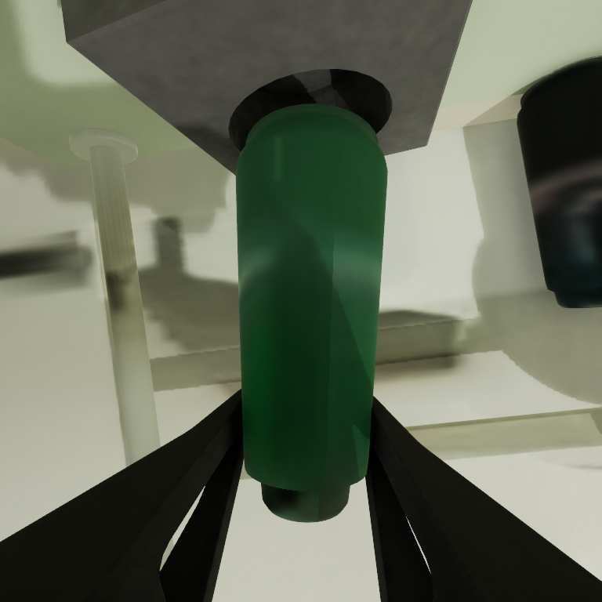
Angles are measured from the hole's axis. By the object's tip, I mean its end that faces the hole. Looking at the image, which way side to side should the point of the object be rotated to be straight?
Left
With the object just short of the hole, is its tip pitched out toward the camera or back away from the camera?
Back away from the camera
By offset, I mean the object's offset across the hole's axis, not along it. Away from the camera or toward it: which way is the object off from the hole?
away
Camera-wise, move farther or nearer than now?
Nearer
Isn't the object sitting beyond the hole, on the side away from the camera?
Yes
